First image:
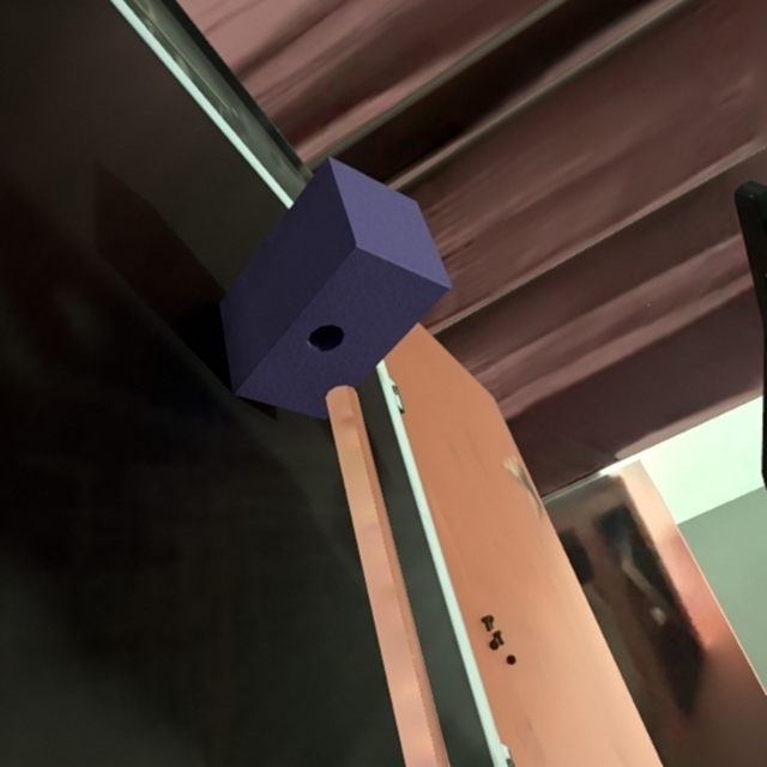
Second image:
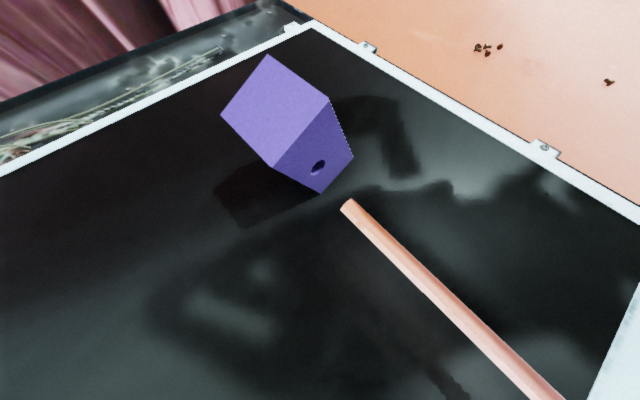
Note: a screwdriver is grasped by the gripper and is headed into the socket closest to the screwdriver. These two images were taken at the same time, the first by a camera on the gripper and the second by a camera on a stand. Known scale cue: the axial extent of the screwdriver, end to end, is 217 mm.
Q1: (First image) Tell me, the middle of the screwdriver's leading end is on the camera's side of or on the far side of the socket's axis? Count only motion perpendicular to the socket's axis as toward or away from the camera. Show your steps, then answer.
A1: The first image: leading end at [341, 395], socket at [326, 338]
The second image: leading end at [345, 204], socket at [318, 167]
Let g be the gap along the axis, d the offset away from the first image's camera, and s the offset to the right in the first image
s ≈ 0.0 mm
In the first image it looks 11.4 mm out along the axis: 0.74 g + 0.68 d = 11.4
In the second image it looks 2.8 mm across the axis (down is positive): -0.7 d - 0.71 s = 2.8
Solving: g = 19.1 mm, d = -4.0 mm
Final answer: Camera's side
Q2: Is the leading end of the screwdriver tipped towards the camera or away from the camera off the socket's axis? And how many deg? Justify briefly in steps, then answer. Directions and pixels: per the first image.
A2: Leading end at [341, 395]
50 mm back along its center line: [404, 636]
If it were straight, that would be at [404, 640]
The difference has a component of 3.2 px towards the camera
At about 2.42 px/mm, that's 3.2 / 2.42 = 1.3 mm
Its tail end leans asin(1.3 / 50) = 1° that way, so its leading end points away from the camera
Final answer: Away, 1°
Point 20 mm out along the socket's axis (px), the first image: [344, 410]
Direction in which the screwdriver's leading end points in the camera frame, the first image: [-0.23, -0.73, 0.64]
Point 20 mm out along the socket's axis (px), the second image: [354, 200]
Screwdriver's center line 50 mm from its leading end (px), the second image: [474, 329]
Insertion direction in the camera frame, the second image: [-0.67, -0.67, 0.32]
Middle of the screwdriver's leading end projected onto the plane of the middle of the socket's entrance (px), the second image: [310, 171]
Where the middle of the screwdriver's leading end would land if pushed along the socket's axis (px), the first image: [323, 325]
